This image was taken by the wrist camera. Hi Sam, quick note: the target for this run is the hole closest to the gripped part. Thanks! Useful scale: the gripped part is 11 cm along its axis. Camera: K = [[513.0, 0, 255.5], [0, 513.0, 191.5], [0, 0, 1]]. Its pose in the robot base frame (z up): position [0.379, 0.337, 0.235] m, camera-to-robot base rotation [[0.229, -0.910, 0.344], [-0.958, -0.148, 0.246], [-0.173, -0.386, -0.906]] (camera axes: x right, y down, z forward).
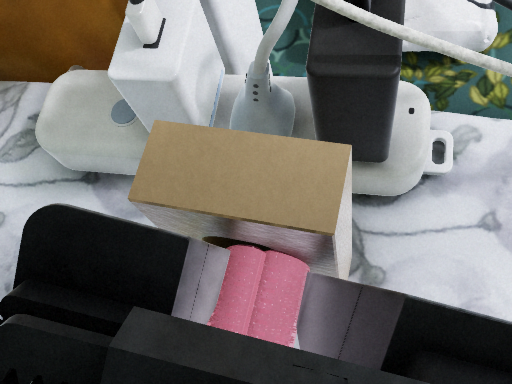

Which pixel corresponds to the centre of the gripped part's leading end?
(268, 257)

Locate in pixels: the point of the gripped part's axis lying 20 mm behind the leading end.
(253, 319)

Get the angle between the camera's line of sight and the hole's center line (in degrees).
77 degrees

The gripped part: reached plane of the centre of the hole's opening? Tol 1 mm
yes

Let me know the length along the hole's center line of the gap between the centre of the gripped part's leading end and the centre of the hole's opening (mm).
1 mm

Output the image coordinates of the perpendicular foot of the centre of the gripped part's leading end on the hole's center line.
(244, 253)

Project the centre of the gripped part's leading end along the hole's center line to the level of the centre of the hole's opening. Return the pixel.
(268, 256)

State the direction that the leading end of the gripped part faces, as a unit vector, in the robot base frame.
[1.00, -0.01, -0.02]

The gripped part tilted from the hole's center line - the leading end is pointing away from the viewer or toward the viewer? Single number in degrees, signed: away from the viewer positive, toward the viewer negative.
1

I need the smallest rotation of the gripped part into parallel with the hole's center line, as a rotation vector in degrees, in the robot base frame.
[0, -1, 0]

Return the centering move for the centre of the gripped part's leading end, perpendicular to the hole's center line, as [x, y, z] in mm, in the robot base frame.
[0.0, 8.2, -0.2]

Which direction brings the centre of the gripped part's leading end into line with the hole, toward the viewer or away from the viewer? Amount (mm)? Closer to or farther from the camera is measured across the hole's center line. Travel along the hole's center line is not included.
away, 2 mm
